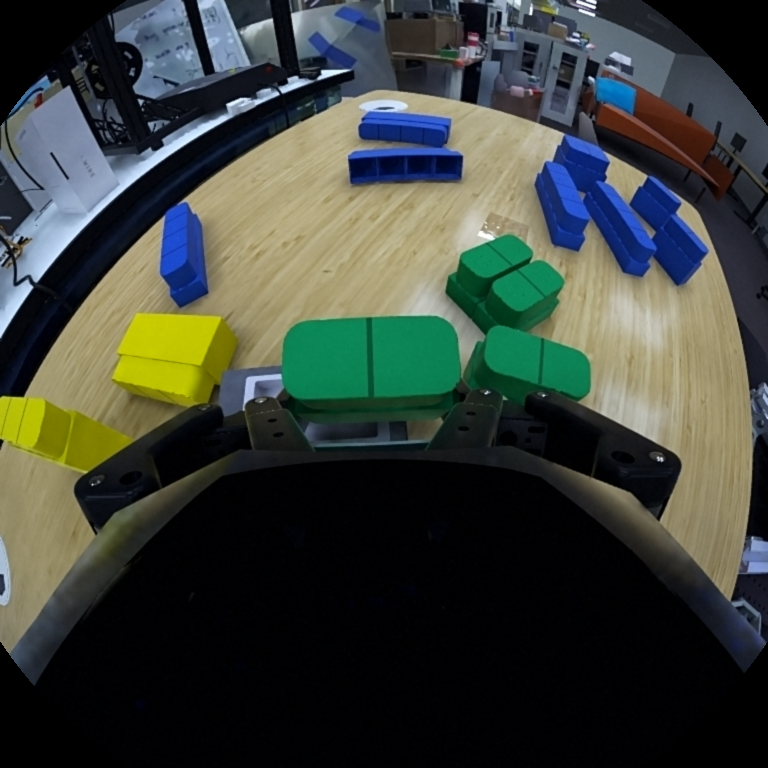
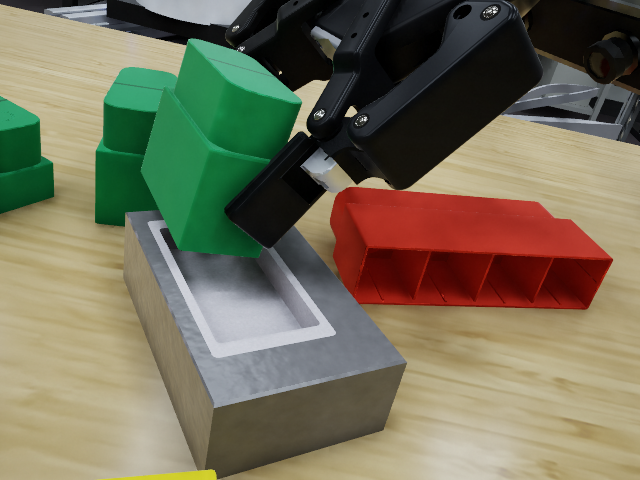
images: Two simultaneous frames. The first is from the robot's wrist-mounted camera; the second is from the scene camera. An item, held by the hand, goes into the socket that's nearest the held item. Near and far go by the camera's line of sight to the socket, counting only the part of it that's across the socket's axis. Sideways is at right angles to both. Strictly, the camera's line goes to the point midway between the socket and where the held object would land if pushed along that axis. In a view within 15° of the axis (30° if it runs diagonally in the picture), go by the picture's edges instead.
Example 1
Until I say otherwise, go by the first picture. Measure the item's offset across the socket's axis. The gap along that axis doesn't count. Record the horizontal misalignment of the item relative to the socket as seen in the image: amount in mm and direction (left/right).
33 mm right
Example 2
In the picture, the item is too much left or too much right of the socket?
Too much right
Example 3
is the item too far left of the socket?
no
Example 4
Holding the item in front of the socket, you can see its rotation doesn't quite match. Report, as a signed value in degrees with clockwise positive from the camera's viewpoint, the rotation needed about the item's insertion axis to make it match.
-2 degrees
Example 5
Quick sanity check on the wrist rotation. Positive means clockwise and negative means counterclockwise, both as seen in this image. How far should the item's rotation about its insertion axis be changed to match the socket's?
-2°
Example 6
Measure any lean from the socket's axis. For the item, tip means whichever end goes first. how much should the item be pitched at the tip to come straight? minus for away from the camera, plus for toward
+11°
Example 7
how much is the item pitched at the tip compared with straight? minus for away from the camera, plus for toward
-11°
